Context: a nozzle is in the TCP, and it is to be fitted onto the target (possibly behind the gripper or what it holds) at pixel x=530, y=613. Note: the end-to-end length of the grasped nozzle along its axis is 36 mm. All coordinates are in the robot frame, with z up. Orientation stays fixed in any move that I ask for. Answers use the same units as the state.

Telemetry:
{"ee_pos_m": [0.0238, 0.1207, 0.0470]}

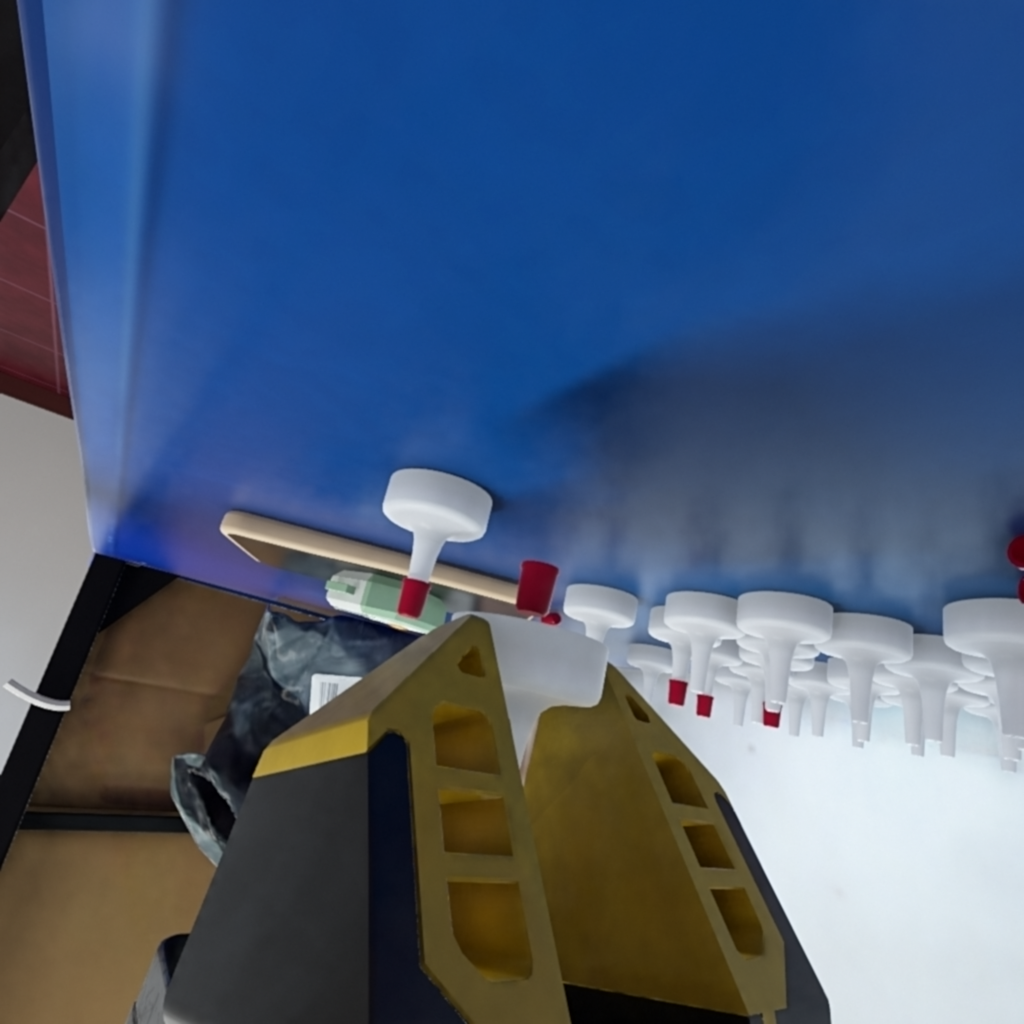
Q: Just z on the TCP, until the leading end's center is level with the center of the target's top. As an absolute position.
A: [0.0238, 0.1207, 0.0426]

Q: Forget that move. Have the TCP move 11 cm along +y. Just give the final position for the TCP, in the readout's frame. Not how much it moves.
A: [0.0238, 0.2307, 0.0470]
